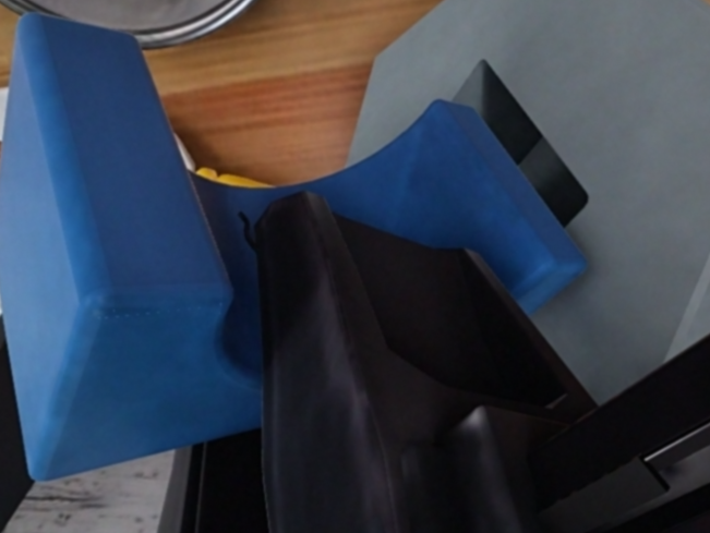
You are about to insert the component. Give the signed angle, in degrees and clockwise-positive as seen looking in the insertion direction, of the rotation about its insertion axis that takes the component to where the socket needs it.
-3°
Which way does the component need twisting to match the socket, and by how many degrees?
Counterclockwise, 3°
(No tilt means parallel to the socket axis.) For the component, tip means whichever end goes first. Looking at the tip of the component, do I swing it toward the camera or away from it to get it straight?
Toward
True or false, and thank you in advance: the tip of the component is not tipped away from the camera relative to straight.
False
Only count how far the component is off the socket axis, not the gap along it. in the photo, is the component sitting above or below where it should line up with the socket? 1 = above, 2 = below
2
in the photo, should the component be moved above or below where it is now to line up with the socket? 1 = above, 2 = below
1
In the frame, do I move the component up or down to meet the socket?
up
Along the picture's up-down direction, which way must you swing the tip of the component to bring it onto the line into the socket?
Downward
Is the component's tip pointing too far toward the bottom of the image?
No
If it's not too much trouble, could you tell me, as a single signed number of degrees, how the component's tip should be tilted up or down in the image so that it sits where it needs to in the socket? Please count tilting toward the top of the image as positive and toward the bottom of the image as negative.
-7°
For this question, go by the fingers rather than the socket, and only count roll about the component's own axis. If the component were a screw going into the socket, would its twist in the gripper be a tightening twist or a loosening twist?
It would be a tightening twist of 2 degrees.
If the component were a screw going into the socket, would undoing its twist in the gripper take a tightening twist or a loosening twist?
It would take a loosening twist of 2 degrees.
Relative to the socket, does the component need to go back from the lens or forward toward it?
Back from the lens, 6.4 mm.
